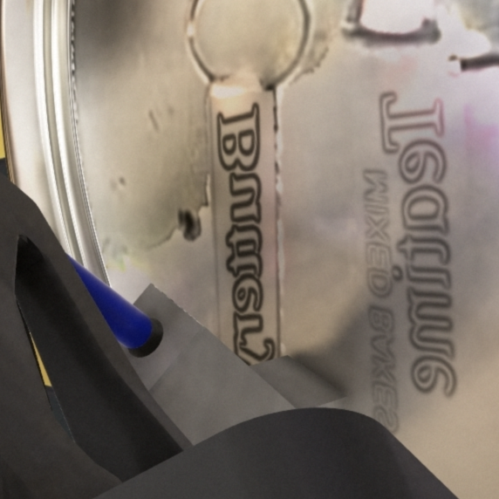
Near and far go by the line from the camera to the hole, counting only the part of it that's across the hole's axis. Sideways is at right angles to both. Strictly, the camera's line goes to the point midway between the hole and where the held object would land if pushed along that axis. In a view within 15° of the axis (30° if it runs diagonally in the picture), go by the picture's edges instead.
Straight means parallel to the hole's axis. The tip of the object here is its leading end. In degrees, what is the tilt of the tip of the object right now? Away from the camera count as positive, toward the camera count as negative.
+3°
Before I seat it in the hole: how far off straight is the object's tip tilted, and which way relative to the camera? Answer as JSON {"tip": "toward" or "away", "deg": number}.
{"tip": "away", "deg": 3}
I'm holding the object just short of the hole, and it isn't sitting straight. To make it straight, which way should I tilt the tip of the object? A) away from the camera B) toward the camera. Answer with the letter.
B
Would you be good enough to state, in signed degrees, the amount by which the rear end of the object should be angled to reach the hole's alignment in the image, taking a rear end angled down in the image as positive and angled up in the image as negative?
-2°
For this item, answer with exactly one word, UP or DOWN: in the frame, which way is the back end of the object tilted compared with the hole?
DOWN
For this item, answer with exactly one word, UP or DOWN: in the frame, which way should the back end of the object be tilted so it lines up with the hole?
UP
